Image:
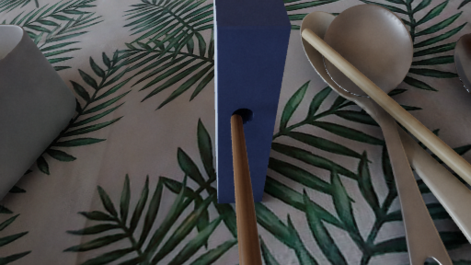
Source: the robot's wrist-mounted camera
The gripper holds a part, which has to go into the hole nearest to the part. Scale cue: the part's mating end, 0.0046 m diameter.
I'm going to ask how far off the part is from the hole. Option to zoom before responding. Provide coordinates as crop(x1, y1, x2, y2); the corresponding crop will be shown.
crop(180, 90, 280, 190)
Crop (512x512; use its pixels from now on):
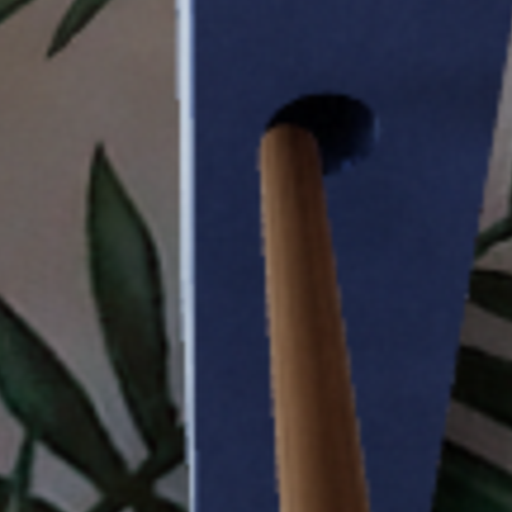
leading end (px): (287, 137)
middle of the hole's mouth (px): (322, 135)
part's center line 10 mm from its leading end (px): (299, 260)
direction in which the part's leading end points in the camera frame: [-0.07, -0.74, 0.67]
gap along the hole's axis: 3.4 mm
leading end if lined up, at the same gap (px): (326, 172)
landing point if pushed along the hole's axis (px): (283, 99)

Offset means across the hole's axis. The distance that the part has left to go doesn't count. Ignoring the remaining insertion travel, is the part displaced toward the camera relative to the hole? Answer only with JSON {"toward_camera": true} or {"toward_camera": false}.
{"toward_camera": true}

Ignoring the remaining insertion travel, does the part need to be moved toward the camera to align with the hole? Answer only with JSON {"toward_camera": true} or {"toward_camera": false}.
{"toward_camera": false}
